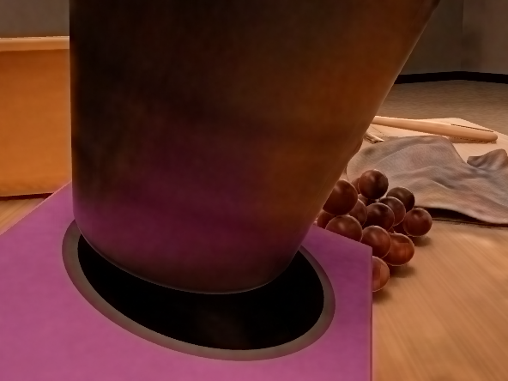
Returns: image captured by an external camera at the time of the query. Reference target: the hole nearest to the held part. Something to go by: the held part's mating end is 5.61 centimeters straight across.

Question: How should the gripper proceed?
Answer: Move the held part 7.1 mm to the right and 6.0 mm nearer to the camera. Then push it straight in.

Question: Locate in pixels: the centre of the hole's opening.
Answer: [210, 263]

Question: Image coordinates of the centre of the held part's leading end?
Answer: [188, 231]

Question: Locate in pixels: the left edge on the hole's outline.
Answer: [84, 227]

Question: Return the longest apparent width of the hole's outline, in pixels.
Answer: 253 px

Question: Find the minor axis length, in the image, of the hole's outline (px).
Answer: 138 px

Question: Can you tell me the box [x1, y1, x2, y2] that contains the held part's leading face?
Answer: [75, 179, 286, 298]

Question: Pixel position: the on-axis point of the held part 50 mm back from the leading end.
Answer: [244, 22]

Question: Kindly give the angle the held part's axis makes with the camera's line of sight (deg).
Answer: 59°

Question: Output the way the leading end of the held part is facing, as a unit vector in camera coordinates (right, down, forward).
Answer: [-0.34, 0.81, 0.47]

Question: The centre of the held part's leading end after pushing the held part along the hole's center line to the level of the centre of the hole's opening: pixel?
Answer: [184, 242]
